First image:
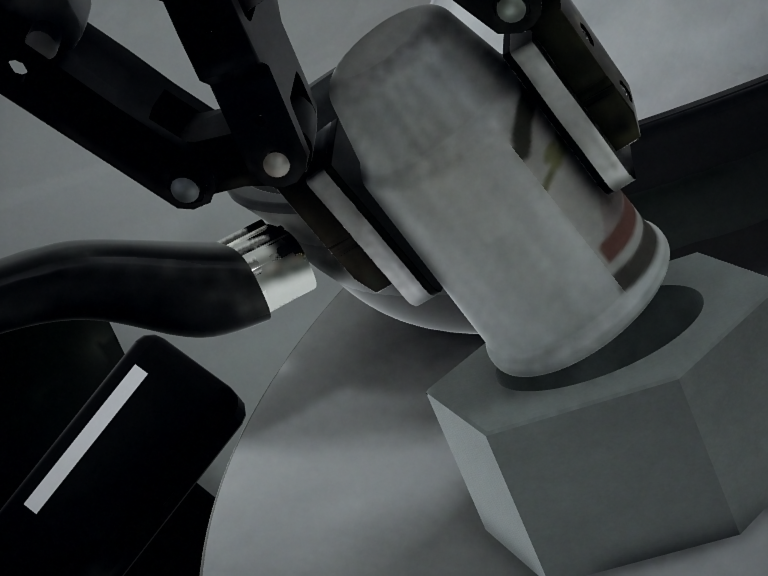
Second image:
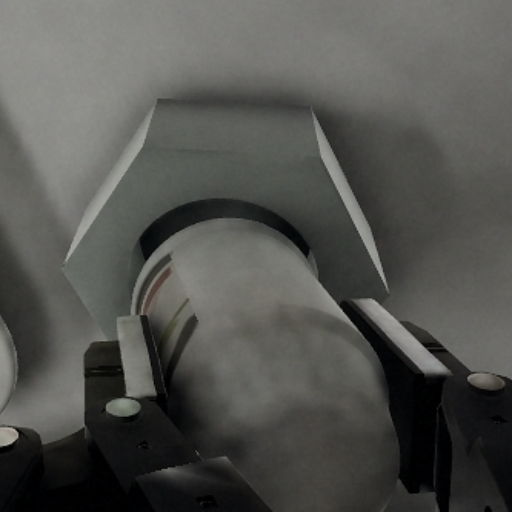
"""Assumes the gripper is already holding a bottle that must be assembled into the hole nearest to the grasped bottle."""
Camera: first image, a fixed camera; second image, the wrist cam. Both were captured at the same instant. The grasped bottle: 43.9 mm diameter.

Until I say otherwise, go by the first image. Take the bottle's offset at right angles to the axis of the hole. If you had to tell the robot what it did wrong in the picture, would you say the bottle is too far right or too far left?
I'd say it's too far left.
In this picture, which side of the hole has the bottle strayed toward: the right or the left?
It has strayed toward the left.
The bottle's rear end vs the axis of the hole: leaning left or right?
left
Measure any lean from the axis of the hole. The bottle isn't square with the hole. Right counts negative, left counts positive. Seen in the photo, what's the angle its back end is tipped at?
14°
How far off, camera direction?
2 mm too far from the camera.
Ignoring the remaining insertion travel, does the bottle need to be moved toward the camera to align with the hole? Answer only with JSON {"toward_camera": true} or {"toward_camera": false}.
{"toward_camera": true}
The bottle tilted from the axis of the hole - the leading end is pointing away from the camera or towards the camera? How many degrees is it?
away, 10°
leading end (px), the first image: (581, 303)
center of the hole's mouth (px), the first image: (598, 336)
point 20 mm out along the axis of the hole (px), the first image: (563, 250)
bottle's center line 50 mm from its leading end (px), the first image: (442, 124)
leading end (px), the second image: (224, 307)
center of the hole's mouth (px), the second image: (220, 283)
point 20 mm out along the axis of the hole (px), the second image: (218, 331)
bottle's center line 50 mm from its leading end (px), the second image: (277, 411)
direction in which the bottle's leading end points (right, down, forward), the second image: [-0.04, -0.24, 0.97]
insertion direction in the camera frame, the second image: [0.16, -0.44, 0.89]
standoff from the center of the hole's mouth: 8 mm
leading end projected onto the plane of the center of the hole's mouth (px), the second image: (224, 290)
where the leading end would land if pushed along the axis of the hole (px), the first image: (594, 334)
